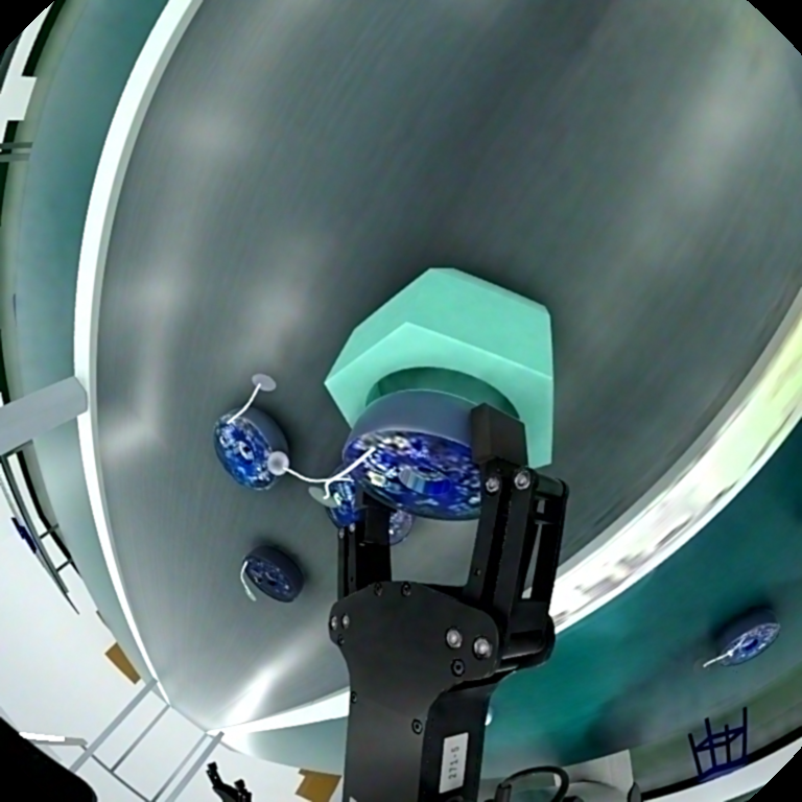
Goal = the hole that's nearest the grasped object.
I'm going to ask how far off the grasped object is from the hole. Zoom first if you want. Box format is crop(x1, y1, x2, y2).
crop(350, 320, 600, 570)
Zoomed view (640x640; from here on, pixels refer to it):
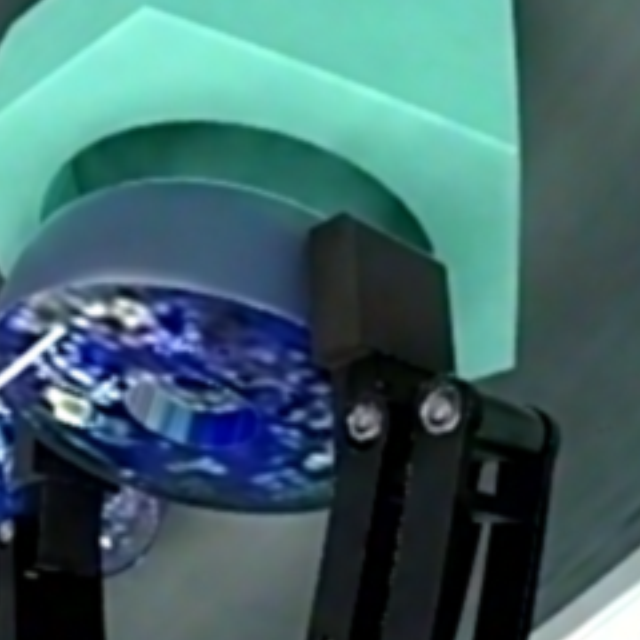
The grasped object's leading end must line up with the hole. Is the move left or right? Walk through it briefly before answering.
Leading end at x=220, y=309, hole at x=234, y=271
Gap along the axis ≈ 7.8 mm
Pushed straight in, it lands at x=230, y=270
Its miss has a component of 4.5 px left
Scale that way ≈ 6.13 px/mm
Offset = 4.5 / 6.13 = 0.7 mm
So: Right
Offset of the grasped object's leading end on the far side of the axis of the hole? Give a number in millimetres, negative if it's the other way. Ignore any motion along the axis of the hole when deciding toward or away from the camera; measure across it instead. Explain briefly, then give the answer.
Leading end at x=220, y=309, hole at x=234, y=271
Gap along the axis ≈ 7.8 mm
Pushed straight in, it lands at x=230, y=270
Its miss has a component of 0.1 px towards the camera
Scale that way ≈ 3.67 px/mm
Offset = 0.1 / 3.67 = 0.0 mm
So: 0.0
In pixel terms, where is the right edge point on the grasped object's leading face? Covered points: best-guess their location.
x=405, y=355
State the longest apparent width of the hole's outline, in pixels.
406 px
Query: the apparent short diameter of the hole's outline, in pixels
249 px
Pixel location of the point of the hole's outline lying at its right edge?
x=429, y=320
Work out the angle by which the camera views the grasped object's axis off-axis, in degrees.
55°
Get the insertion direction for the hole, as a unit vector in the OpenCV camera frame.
[0.26, -0.74, 0.62]
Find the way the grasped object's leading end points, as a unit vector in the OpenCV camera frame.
[0.27, -0.73, 0.63]
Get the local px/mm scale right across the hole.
6.1
